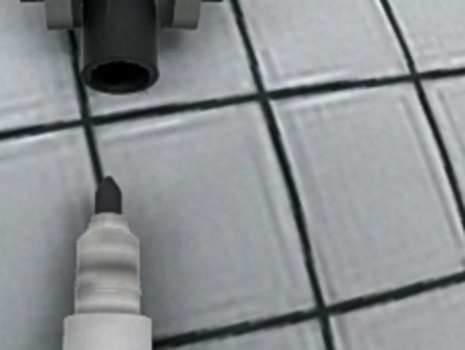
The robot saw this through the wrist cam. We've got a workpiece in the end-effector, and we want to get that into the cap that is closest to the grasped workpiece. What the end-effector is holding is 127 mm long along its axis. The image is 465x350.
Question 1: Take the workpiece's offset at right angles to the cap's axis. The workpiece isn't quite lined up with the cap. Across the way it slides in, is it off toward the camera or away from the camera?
toward

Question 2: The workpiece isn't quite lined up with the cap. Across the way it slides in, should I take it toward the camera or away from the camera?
away

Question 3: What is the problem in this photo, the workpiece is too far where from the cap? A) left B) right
A

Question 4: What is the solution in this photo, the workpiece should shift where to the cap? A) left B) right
B

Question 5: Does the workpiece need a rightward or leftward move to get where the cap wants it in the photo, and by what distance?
Rightward, 2.3 mm
